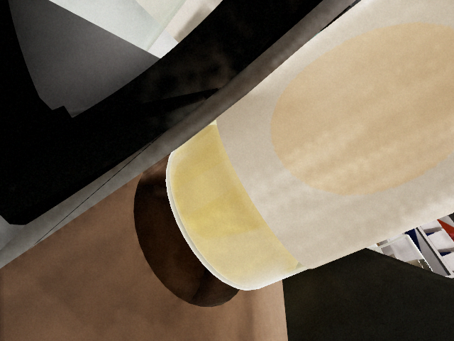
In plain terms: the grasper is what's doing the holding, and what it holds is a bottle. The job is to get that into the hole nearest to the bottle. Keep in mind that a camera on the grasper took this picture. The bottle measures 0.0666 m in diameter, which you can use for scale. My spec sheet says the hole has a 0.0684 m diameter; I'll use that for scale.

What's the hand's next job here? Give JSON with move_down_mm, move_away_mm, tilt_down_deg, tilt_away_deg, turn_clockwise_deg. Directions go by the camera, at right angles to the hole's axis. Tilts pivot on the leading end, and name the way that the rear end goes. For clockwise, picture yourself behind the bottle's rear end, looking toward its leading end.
{"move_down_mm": 0.3, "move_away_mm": 0.5, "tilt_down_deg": 3, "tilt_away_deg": -9, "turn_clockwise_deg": 0}
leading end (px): [217, 211]
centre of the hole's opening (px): [204, 218]
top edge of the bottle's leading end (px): [185, 152]
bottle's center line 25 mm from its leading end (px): [266, 182]
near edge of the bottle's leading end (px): [176, 231]
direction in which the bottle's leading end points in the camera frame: [-0.80, 0.52, 0.31]
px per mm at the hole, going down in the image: 2.2
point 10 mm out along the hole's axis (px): [220, 210]
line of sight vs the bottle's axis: 64°
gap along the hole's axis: 8.8 mm
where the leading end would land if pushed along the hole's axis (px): [203, 218]
